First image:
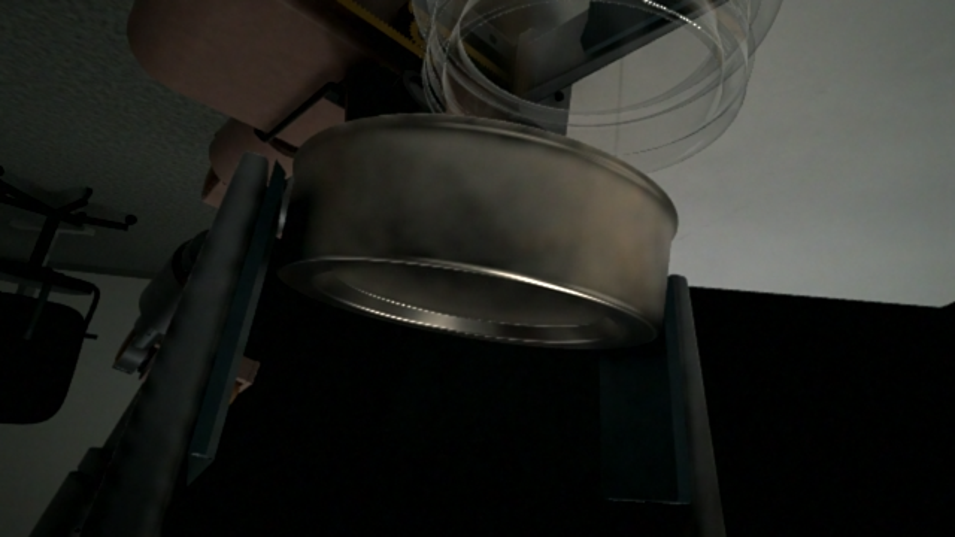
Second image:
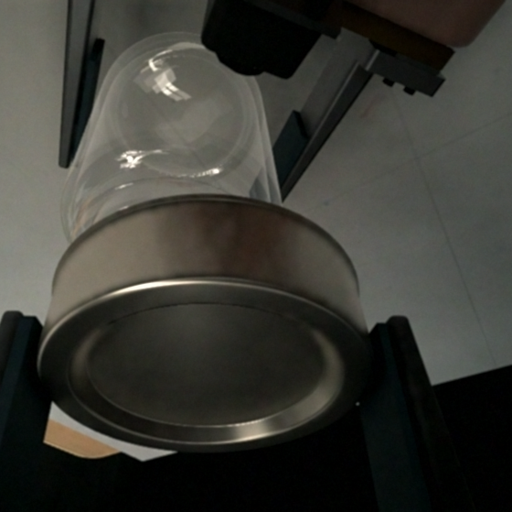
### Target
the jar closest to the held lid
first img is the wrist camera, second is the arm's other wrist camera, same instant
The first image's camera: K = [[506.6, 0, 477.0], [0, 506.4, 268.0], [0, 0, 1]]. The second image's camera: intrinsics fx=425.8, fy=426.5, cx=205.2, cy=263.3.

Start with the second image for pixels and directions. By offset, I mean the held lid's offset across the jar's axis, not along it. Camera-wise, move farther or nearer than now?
Farther

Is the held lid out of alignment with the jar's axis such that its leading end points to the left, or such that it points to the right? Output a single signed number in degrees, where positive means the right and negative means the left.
0

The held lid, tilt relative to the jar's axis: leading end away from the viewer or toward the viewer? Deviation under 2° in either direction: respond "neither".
neither

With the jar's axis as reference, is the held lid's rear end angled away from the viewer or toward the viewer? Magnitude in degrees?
1° toward
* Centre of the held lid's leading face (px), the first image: (482, 215)
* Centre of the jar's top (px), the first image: (573, 112)
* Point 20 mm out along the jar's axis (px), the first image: (562, 204)
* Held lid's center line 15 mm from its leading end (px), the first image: (470, 286)
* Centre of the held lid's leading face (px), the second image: (205, 313)
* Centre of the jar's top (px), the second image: (168, 280)
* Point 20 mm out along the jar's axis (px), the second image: (164, 336)
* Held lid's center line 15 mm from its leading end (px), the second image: (205, 367)
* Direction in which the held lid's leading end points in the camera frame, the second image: [0.00, -0.71, 0.70]
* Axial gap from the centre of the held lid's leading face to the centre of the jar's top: 22 mm
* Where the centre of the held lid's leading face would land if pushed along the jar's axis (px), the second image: (205, 252)
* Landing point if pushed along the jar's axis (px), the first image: (497, 122)
